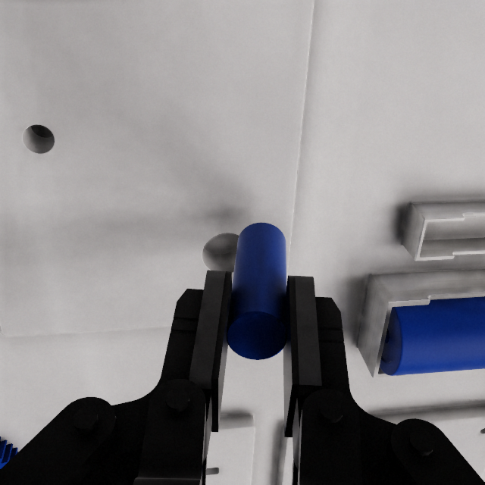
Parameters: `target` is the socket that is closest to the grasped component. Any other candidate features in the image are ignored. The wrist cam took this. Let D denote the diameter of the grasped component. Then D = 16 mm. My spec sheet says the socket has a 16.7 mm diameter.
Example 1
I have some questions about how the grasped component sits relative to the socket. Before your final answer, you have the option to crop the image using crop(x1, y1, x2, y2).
crop(170, 130, 400, 360)
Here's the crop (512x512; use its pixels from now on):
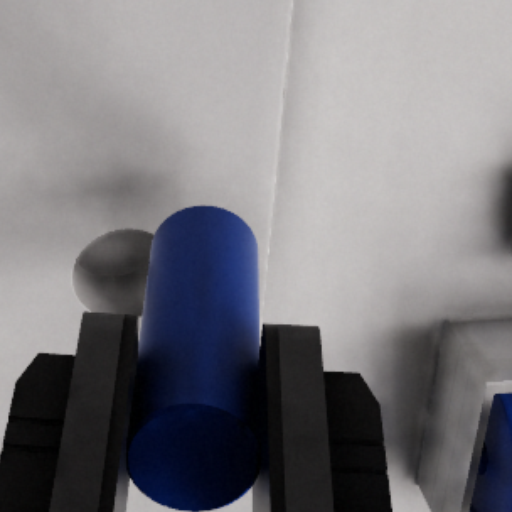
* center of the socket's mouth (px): (124, 275)
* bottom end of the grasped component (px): (204, 251)
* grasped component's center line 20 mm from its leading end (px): (200, 324)
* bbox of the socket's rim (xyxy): [72, 230, 176, 319]
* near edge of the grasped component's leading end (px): (192, 204)
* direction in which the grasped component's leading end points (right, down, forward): [0.06, -0.50, 0.87]
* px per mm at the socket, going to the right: 6.2
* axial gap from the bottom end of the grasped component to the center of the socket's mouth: 11.9 mm
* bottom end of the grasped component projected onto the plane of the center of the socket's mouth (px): (190, 213)
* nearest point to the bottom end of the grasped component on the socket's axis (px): (135, 316)
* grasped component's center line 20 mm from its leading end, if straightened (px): (231, 325)

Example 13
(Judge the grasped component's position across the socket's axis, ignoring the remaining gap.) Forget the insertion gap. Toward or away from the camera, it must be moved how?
Away from the camera

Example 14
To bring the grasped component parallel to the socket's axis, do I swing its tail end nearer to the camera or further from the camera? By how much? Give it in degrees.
further, 3.7°

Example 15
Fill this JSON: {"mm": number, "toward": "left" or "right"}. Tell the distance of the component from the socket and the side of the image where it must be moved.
{"mm": 12.9, "toward": "left"}

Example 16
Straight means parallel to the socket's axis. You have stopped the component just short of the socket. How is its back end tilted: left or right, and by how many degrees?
Left, 11.6°

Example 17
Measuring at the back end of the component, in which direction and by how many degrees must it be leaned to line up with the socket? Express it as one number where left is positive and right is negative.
-11.6°
